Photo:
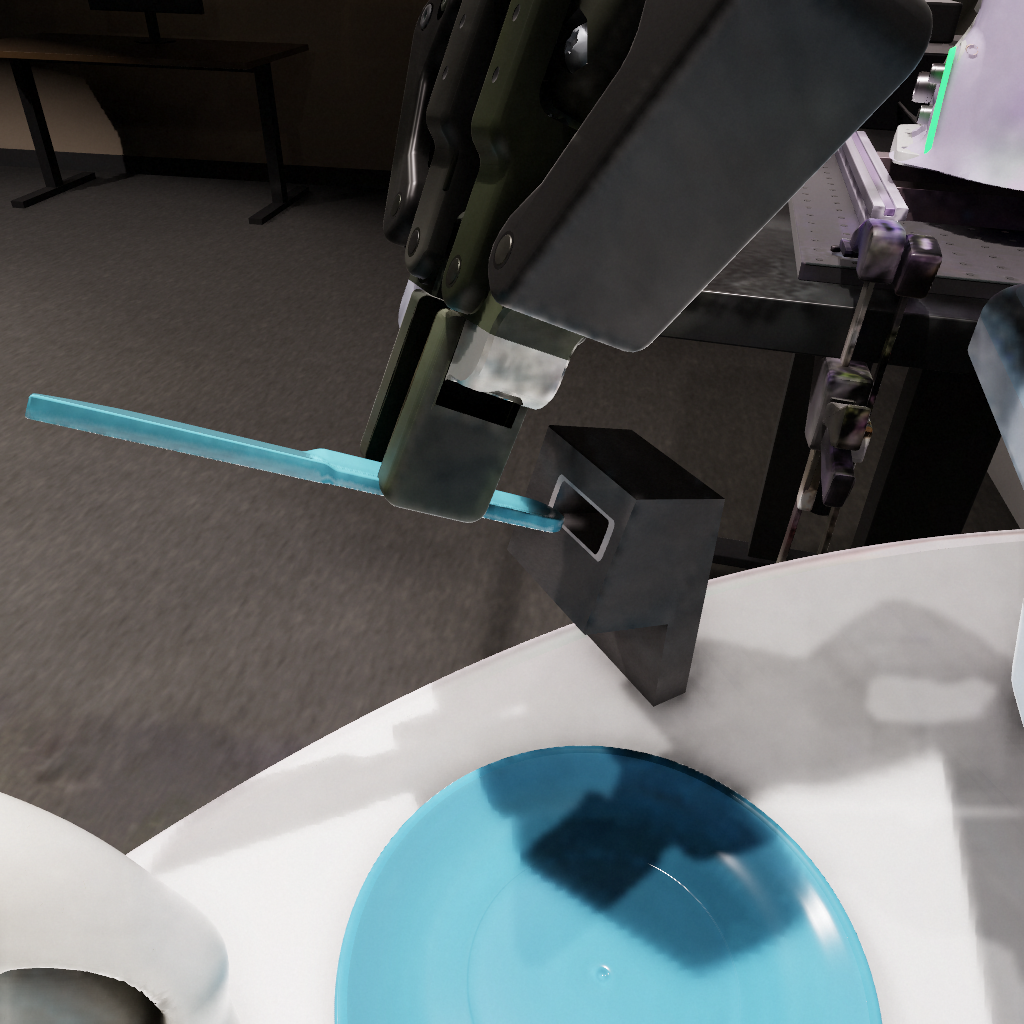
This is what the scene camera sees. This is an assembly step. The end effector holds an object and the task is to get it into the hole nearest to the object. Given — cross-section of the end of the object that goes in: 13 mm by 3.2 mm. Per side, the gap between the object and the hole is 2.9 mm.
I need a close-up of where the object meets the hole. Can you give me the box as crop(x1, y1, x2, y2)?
crop(470, 450, 660, 640)
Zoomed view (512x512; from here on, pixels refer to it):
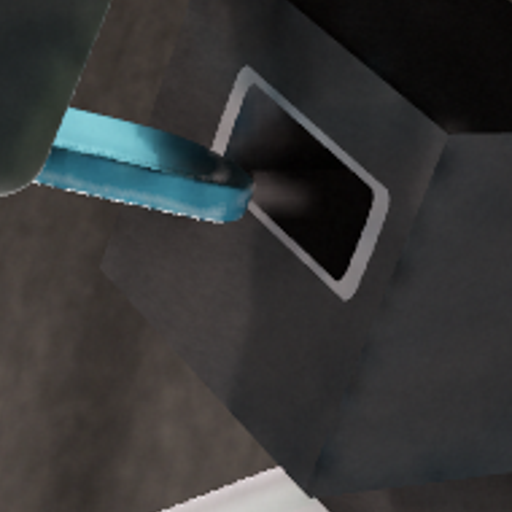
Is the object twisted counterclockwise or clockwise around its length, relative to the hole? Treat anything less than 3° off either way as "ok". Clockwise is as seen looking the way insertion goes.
Counterclockwise
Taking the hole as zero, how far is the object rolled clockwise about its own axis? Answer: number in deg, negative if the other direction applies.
-7
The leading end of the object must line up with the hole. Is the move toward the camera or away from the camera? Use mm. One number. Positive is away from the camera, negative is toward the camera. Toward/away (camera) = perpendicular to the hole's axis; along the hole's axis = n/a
-2
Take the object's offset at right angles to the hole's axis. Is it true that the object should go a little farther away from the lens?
No
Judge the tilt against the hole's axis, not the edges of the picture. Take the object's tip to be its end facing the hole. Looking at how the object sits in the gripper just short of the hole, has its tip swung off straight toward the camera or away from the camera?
Its tip has swung 4° toward the camera.
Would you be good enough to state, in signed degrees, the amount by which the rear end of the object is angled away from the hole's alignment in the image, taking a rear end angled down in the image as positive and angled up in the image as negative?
-12°
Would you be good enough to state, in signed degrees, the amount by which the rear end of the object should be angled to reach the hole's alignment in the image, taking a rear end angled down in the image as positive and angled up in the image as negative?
+12°
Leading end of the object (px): (240, 187)
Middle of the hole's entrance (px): (294, 180)
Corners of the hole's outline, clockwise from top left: (250, 78), (378, 193), (341, 287), (218, 168)
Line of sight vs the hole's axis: 50°
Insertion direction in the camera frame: [0.82, -0.01, 0.57]
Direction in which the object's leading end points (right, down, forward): [0.85, 0.19, 0.50]
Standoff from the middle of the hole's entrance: 5 mm
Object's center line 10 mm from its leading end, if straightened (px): (142, 189)
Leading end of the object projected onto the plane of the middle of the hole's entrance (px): (282, 186)
